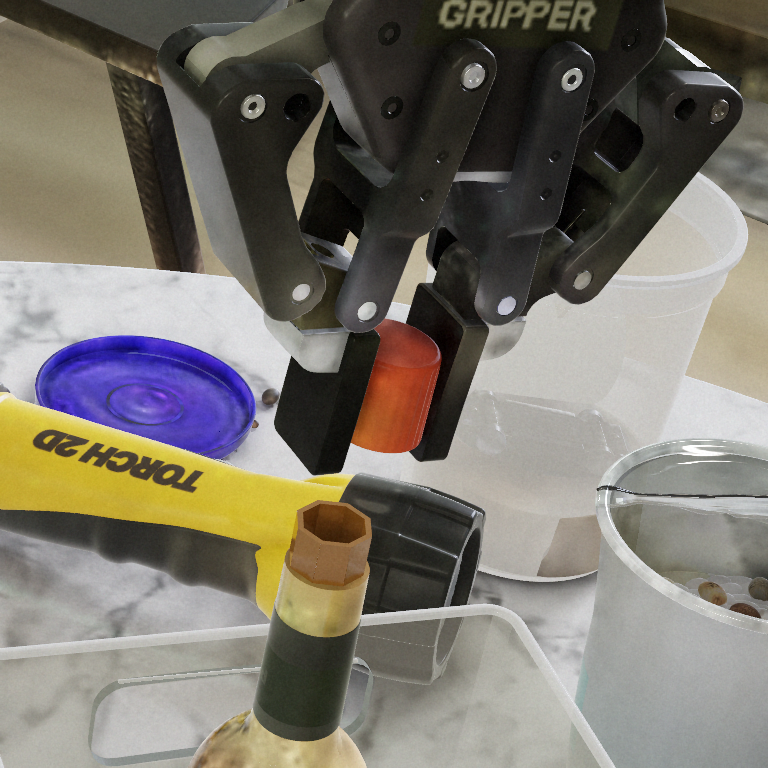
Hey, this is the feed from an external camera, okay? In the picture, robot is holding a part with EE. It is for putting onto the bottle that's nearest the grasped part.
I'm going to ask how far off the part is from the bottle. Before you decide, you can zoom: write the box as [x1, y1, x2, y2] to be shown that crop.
[220, 290, 580, 650]
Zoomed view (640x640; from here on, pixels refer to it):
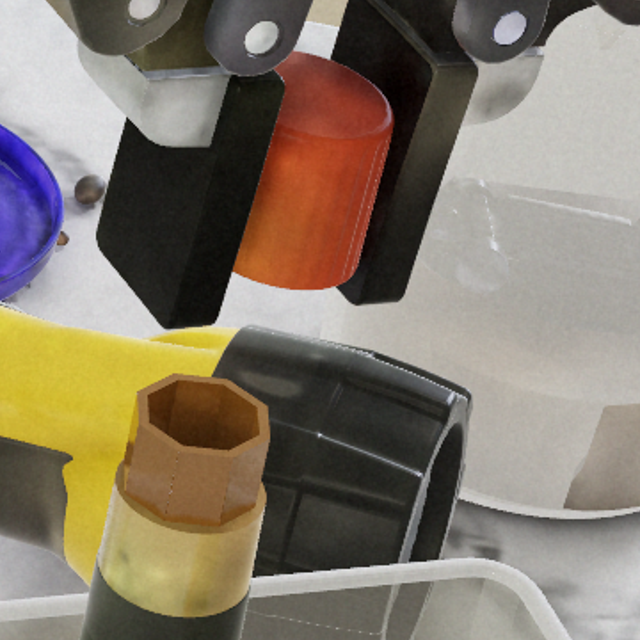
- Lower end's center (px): [269, 239]
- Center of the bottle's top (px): [203, 415]
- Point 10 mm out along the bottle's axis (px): [215, 353]
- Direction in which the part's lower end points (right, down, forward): [-0.28, 0.83, 0.49]
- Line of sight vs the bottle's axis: 55°
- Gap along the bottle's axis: 32 mm
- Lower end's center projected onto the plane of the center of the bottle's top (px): [226, 441]
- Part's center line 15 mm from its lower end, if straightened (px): [290, 140]
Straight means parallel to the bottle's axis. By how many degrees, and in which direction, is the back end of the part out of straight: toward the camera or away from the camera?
2°, away from the camera
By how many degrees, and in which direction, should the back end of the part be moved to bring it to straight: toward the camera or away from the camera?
2°, toward the camera
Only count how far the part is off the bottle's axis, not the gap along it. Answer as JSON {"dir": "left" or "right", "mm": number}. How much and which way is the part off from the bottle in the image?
{"dir": "right", "mm": 4}
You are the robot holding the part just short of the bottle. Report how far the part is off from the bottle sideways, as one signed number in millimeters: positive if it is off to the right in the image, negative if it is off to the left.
+4 mm
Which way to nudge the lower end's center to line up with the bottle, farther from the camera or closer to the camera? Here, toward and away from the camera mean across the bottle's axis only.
Farther
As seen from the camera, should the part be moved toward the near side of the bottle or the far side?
far
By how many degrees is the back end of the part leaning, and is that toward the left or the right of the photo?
6°, toward the right.
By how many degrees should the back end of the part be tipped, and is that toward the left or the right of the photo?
6°, toward the left.
